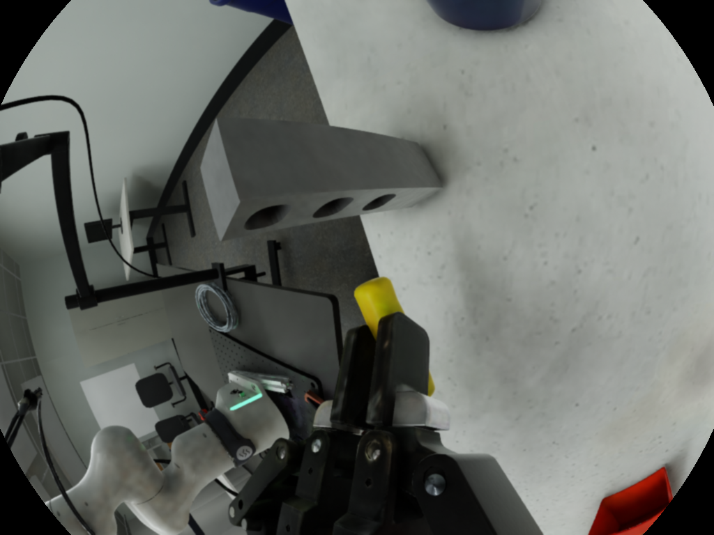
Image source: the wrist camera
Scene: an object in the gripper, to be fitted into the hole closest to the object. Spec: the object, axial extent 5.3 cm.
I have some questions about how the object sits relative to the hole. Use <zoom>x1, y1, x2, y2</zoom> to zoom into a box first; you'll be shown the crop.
<zoom>240, 190, 410, 360</zoom>
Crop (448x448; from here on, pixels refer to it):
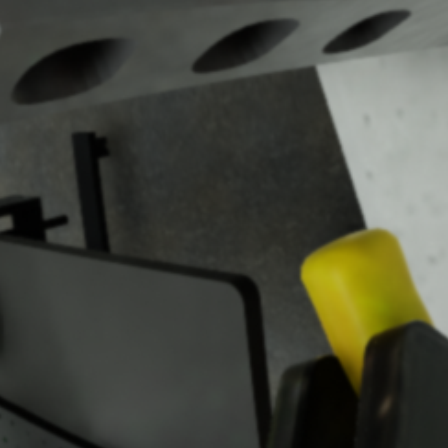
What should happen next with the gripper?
Swing the object's rear end 5° nearer to the camera, pivoting on its leading end. Shift the object 1 mm to the left and 3 mm nearer to the camera. Then slide it straight in.
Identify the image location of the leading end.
(340, 239)
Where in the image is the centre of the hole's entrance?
(246, 46)
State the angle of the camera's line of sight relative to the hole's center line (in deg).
72°
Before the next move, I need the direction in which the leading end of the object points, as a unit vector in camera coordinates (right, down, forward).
[-0.41, -0.91, 0.00]
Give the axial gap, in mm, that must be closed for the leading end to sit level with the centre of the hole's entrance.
30 mm
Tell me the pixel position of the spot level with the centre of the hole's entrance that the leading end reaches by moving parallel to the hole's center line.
(255, 50)
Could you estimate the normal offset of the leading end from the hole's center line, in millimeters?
4 mm
